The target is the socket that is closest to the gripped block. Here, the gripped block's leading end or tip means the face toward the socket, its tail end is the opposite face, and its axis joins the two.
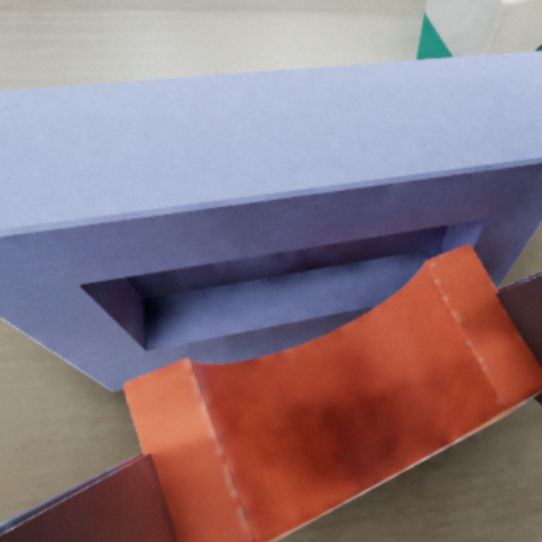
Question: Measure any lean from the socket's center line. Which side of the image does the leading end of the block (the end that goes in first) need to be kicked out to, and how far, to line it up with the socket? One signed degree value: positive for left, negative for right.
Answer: -12°

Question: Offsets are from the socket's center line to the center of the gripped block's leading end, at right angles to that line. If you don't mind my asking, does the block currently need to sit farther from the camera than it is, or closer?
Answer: closer

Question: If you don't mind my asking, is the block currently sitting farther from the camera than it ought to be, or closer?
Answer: farther
